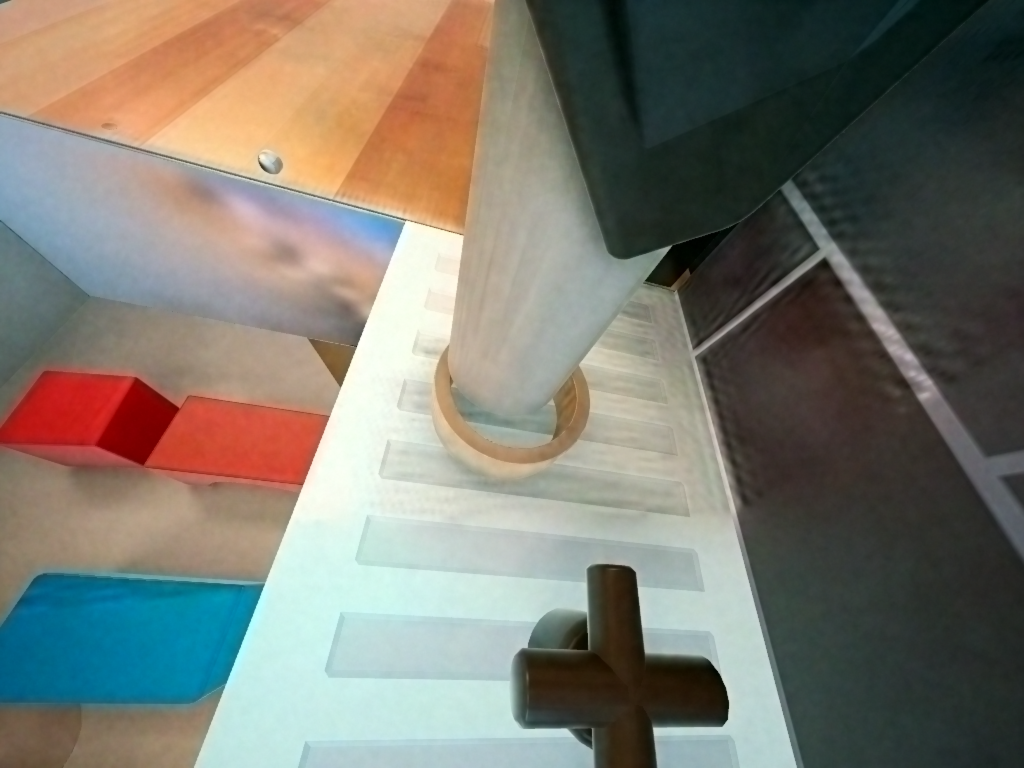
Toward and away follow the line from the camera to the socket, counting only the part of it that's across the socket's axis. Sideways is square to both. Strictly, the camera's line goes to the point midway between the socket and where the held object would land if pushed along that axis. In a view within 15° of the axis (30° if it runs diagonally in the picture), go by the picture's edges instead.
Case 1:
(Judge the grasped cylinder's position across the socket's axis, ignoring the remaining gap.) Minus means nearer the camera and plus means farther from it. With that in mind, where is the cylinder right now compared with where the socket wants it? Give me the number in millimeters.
+3 mm
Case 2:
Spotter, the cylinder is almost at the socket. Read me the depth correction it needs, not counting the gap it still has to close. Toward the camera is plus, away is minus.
+3 mm
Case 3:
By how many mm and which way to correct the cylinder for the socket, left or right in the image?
5 mm right
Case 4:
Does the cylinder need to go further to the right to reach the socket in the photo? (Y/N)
Y
